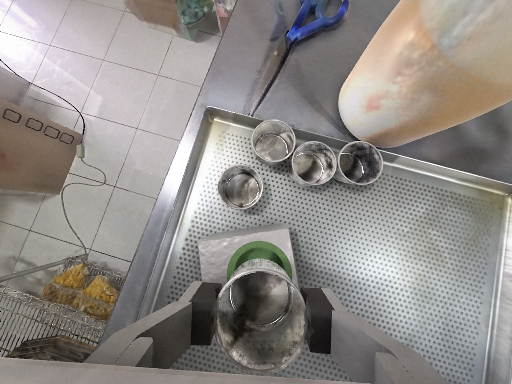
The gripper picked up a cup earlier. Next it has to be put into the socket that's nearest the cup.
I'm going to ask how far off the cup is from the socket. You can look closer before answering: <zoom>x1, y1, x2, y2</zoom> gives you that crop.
<zoom>210, 230, 340, 360</zoom>
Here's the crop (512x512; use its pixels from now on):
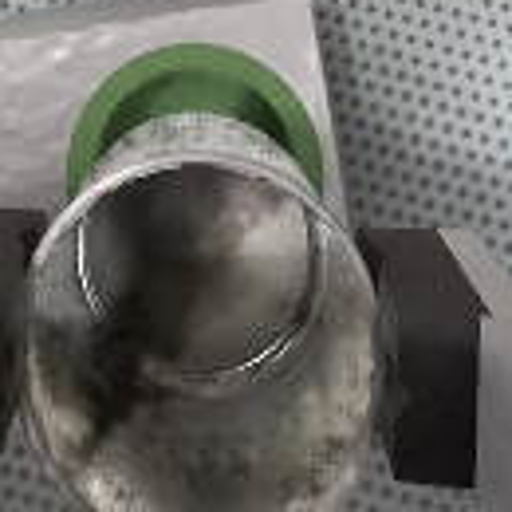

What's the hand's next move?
Tilt the cup's back end 2° away from the viewer, pivoting on its leading end. Move the cup 2 mm away from the viewer. Then guide it straight in.
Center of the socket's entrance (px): (194, 174)
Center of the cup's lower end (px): (196, 242)
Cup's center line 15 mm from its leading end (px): (197, 304)
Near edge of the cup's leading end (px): (190, 109)
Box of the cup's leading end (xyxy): [71, 110, 323, 382]
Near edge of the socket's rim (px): (189, 68)
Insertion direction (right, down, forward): [0.00, 0.10, 1.00]
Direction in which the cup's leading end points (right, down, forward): [0.02, 0.14, 0.99]
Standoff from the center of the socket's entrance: 29 mm
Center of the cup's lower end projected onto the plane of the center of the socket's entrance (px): (192, 162)
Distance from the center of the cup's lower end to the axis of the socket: 2 mm
